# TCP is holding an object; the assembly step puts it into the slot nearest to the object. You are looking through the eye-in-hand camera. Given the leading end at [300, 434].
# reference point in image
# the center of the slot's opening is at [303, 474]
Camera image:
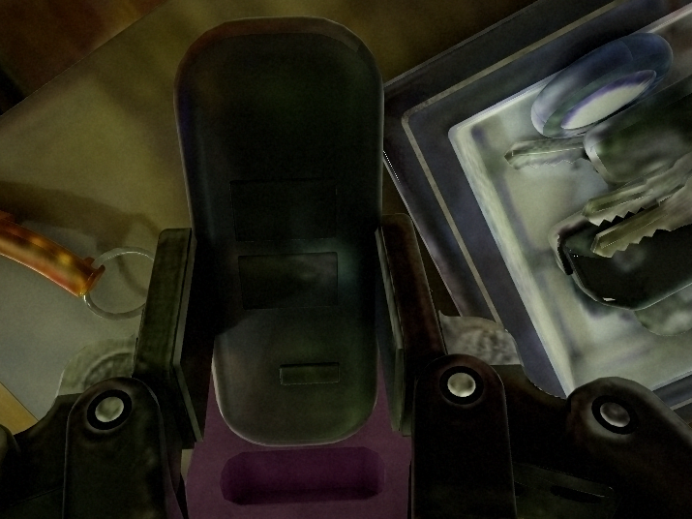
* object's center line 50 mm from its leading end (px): [288, 250]
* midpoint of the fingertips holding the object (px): [289, 255]
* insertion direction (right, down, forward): [0.02, 0.93, 0.38]
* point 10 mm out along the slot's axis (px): [301, 442]
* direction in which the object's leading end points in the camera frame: [0.03, 0.88, 0.48]
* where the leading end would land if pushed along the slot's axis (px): [302, 487]
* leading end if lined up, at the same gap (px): [300, 422]
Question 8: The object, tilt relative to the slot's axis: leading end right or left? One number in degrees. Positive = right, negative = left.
1
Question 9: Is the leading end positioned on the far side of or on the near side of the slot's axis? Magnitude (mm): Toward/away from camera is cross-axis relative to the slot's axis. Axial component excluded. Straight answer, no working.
near side, 4 mm
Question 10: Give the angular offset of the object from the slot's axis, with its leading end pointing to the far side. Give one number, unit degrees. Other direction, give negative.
7
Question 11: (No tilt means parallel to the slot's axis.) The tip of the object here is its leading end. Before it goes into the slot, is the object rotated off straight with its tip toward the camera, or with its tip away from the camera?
It's rotated with its tip away from the camera.
